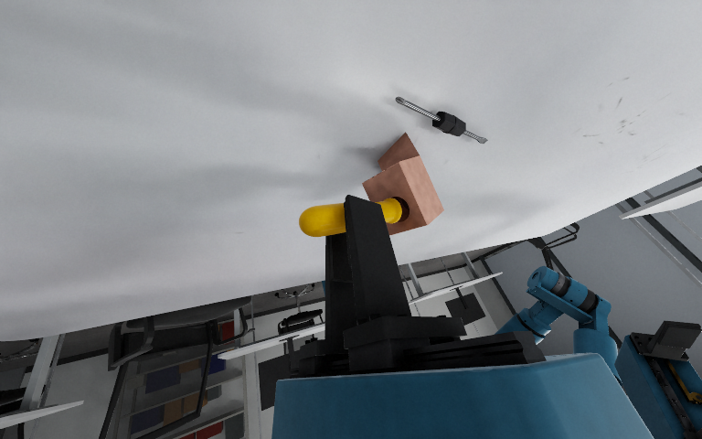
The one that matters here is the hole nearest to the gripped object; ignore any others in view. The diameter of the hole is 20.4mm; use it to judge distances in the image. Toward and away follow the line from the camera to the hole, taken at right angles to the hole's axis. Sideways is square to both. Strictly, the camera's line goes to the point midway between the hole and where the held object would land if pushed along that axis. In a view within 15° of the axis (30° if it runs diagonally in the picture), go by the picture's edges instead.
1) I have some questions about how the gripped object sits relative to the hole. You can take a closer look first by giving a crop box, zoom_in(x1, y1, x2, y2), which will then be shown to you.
zoom_in(310, 170, 440, 300)
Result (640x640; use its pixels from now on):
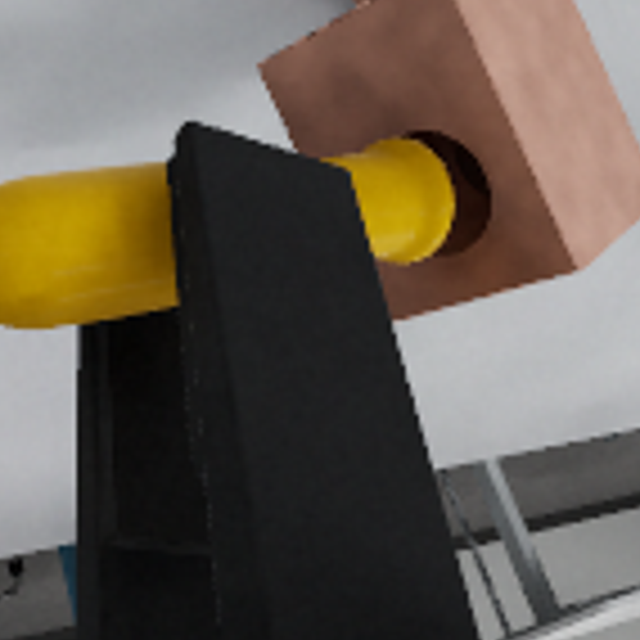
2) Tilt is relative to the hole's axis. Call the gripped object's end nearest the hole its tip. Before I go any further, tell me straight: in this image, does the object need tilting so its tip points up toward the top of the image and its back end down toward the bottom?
Yes
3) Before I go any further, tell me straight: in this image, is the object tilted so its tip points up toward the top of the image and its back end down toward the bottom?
No
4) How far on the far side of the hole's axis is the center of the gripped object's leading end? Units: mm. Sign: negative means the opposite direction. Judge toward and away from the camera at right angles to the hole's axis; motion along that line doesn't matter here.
+2
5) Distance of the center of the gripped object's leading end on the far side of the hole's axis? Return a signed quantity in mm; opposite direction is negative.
+2
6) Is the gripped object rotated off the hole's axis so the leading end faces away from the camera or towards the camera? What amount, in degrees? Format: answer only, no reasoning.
Towards, 2 deg
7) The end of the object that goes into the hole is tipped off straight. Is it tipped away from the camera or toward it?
toward
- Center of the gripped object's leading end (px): (406, 199)
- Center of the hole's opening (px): (430, 194)
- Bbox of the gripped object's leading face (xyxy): [359, 137, 457, 261]
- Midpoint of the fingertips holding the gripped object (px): (209, 218)
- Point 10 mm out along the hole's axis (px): (397, 214)
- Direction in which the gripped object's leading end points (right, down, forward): [0.76, -0.12, 0.64]
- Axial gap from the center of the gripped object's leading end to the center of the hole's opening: 3 mm
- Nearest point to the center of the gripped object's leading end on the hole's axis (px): (419, 200)
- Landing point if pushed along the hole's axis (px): (417, 193)
